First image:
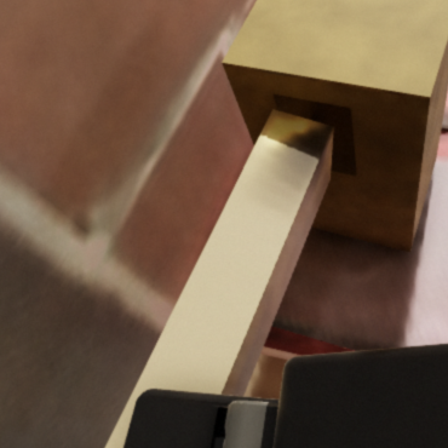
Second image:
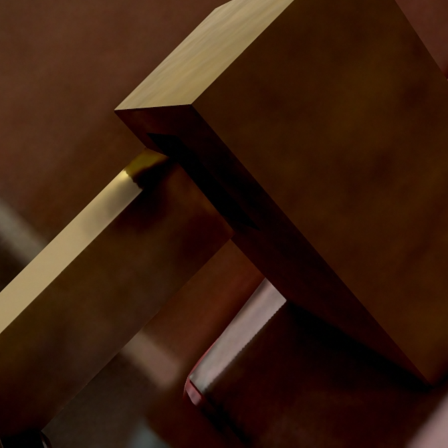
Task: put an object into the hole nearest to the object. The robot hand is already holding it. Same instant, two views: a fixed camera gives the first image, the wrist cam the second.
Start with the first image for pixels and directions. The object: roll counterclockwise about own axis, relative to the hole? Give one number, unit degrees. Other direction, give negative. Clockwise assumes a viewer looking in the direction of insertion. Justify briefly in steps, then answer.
Across its leading end, its midline runs from (276, 138) to (332, 155)
Matched to the hole, that would run from (277, 140) to (332, 153)
So it's rolled about 7° clockwise
=> -7

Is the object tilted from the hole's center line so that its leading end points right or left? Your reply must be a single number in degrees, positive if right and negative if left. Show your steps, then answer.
Leading end at (304, 146)
50 mm back along its center line: (245, 279)
If it were straight, that would be at (247, 280)
The difference has a component of 2.5 px left
At about 3.37 px/mm, that's 2.5 / 3.37 = 0.7 mm
Its rear end leans asin(0.7 / 50) = 1° that way, so its leading end points right
=> +1

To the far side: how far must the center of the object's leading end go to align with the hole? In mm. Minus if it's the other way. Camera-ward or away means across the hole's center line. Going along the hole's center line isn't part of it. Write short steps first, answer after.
The first image: leading end at (304, 146), hole at (318, 138)
The second image: leading end at (190, 189), hole at (200, 179)
Let g be the gap along the axis, d the offset away from the first image's camera, and s the offset to the right in the first image
s ≈ -3.3 mm
In the first image it looks 4.4 mm out along the axis: 0.85 g + 0.53 d + 0.01 s = 4.4
In the second image it looks -0.1 mm across the axis (right is positive): 0.72 d + 0.69 s = -0.1
Solving: g = 3.3 mm, d = 3.0 mm
=> -3.0
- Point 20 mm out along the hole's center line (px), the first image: (297, 187)
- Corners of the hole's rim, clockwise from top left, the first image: (272, 93), (351, 108), (356, 176), (292, 162)
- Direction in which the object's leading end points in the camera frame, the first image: [0.36, -0.83, 0.43]
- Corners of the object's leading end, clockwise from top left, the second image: (145, 146), (174, 158), (237, 233), (203, 213)
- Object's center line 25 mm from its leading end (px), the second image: (133, 245)
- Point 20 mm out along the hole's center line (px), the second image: (154, 226)
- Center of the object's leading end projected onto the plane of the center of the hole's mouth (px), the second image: (197, 181)
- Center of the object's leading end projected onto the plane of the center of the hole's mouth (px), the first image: (307, 138)
